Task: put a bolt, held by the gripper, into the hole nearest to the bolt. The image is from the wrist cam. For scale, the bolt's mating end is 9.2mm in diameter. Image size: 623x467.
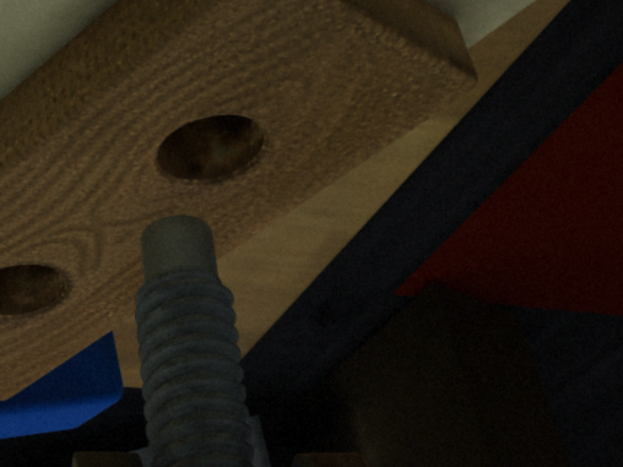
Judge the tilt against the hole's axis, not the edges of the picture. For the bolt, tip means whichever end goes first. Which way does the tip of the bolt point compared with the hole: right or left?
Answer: Right

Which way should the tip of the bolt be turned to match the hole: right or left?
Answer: Left

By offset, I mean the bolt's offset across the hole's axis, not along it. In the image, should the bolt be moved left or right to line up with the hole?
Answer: Right

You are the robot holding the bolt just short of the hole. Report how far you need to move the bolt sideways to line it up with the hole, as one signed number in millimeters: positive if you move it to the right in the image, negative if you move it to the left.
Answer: +6 mm

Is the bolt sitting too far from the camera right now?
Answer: No
